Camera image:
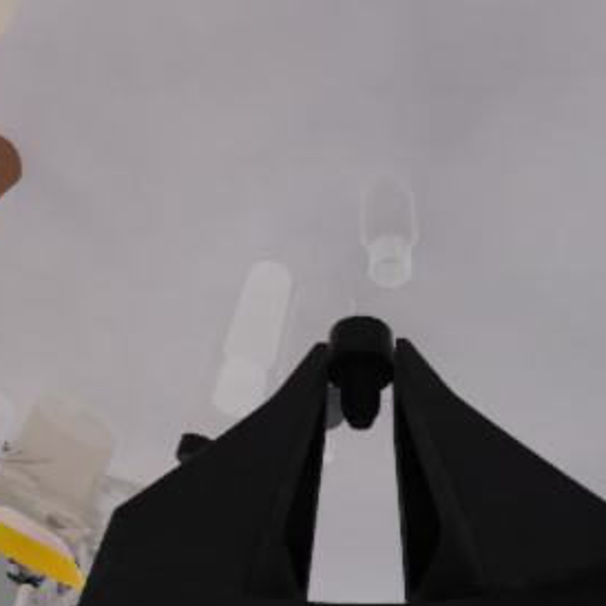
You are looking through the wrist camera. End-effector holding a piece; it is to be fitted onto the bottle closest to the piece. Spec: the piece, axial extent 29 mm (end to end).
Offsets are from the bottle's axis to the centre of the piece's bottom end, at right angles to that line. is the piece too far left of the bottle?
yes

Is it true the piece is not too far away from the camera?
No

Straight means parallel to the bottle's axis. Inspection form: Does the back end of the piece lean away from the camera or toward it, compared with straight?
The back end leans 3° toward the camera.

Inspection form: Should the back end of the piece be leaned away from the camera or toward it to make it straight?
The back end should be leaned 3° away from the camera.

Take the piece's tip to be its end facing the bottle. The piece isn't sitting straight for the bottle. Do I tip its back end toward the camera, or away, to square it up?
Away
